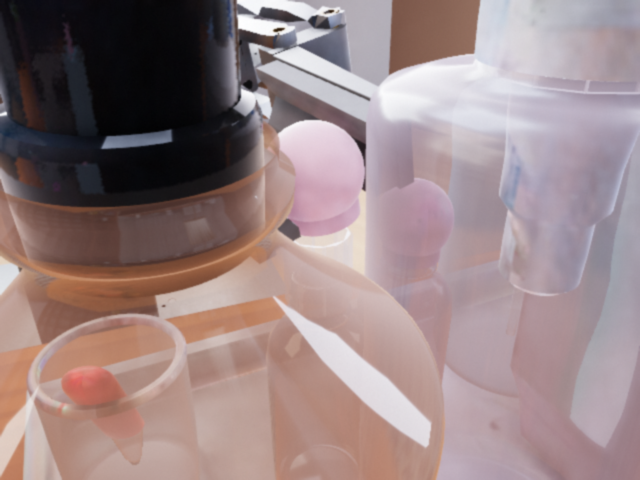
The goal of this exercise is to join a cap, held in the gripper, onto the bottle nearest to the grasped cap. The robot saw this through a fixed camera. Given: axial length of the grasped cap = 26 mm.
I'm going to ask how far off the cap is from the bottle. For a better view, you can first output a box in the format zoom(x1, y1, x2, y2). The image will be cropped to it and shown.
zoom(230, 80, 460, 310)
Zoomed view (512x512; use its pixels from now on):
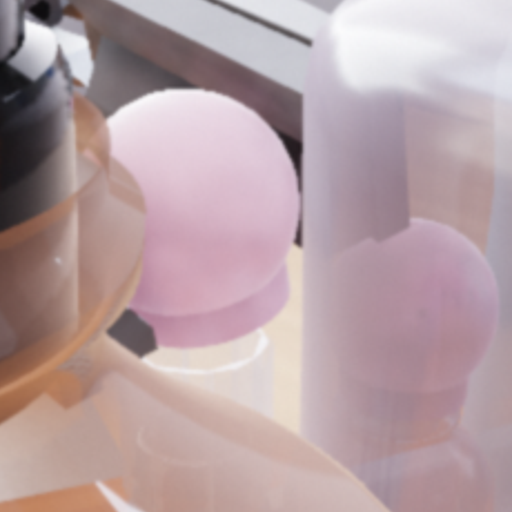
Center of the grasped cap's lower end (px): (210, 303)
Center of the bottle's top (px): (195, 340)
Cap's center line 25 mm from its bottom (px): (160, 105)
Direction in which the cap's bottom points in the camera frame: [0.22, 0.82, 0.53]
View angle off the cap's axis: 60°
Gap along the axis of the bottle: 4.3 mm
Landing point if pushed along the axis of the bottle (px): (210, 336)
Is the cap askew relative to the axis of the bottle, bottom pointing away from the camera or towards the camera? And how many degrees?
Away, 6°
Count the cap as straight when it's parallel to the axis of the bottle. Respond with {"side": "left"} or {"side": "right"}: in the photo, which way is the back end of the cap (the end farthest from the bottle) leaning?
{"side": "left"}
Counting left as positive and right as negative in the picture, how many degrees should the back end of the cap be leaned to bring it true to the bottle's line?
-12°
